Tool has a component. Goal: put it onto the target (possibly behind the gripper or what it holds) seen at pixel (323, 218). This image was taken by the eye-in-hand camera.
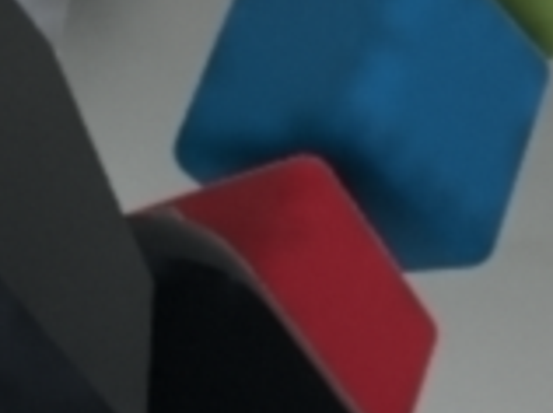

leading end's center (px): (276, 267)
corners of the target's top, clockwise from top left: (162, 163), (343, 135), (488, 275), (307, 288)
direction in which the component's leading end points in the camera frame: [0.34, -0.71, 0.62]
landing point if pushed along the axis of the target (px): (306, 187)
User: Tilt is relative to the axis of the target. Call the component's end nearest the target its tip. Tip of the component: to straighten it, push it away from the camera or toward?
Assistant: Toward
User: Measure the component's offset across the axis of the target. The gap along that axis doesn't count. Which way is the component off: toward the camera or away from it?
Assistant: Toward the camera, 5.2 mm.
